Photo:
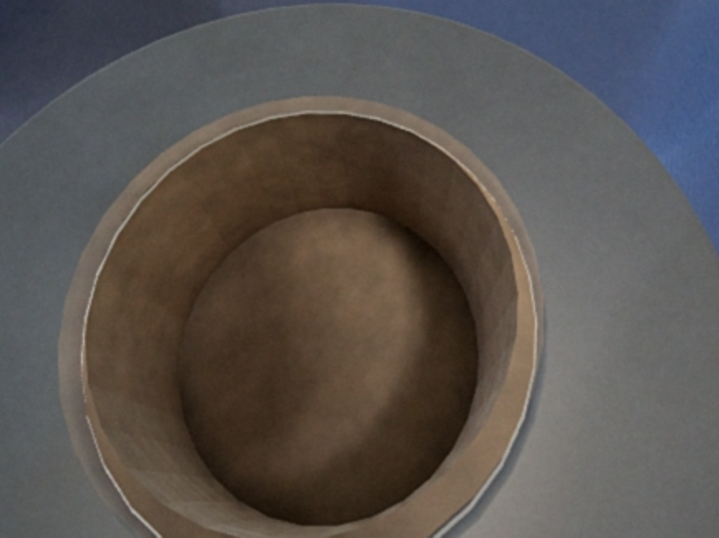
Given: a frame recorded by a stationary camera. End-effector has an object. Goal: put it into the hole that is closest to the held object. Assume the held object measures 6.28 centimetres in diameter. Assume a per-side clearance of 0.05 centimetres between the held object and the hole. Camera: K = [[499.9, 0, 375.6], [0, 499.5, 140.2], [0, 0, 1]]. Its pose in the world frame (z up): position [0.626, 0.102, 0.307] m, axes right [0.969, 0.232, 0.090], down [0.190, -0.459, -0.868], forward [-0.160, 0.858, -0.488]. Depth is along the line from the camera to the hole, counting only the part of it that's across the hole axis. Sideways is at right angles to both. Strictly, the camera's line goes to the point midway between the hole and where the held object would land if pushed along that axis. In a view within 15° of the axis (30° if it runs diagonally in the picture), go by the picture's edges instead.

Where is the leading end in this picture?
x=314, y=299

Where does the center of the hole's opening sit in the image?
x=304, y=273

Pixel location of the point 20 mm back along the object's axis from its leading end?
x=298, y=257

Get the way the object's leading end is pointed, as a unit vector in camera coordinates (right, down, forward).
[-0.02, 0.49, 0.87]

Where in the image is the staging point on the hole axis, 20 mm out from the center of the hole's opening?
x=281, y=213

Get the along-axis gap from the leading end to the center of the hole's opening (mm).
5.0

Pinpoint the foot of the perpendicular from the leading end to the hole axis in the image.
x=299, y=261

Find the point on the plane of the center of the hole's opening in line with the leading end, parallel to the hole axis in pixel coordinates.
x=318, y=310

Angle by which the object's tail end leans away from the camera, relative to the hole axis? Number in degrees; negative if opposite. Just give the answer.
-7

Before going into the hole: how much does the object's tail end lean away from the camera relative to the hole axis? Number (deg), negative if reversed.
-7

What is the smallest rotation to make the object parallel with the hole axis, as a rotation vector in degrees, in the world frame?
[-5, -3, -2]

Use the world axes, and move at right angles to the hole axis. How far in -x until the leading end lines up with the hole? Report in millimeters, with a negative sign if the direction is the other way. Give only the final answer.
3.8

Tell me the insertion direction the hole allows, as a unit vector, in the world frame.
[0.00, 0.44, -0.90]

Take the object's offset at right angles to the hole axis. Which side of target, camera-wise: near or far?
Near.

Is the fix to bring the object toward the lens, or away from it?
Away from the lens, 6.1 mm.

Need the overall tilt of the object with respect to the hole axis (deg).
7
